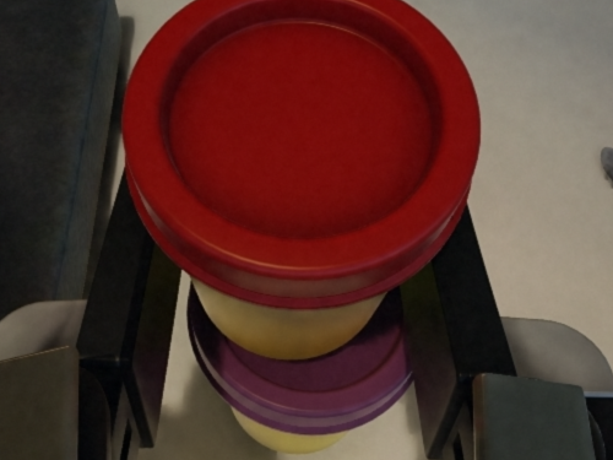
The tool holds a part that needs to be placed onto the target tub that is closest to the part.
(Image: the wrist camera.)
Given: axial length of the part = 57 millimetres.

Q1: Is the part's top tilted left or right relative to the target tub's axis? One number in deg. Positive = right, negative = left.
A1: 0
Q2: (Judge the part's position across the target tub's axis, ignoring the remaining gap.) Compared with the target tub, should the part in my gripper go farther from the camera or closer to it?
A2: It should go closer to the camera.
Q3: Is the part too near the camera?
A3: No
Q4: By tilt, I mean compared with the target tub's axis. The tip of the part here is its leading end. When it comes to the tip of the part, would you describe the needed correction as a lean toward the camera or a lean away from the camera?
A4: Toward
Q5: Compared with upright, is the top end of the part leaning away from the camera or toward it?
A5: toward
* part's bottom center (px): (289, 263)
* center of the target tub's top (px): (310, 289)
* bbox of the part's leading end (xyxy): [194, 178, 383, 361]
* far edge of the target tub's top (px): (322, 187)
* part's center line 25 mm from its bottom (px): (293, 211)
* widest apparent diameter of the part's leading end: 189 px
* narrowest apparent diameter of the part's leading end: 181 px
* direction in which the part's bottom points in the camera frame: [0.00, 0.49, 0.87]
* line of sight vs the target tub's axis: 25°
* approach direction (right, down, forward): [-0.02, 0.59, 0.80]
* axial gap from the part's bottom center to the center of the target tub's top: 4.0 mm
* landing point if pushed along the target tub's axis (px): (288, 273)
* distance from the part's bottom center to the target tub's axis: 5.4 mm
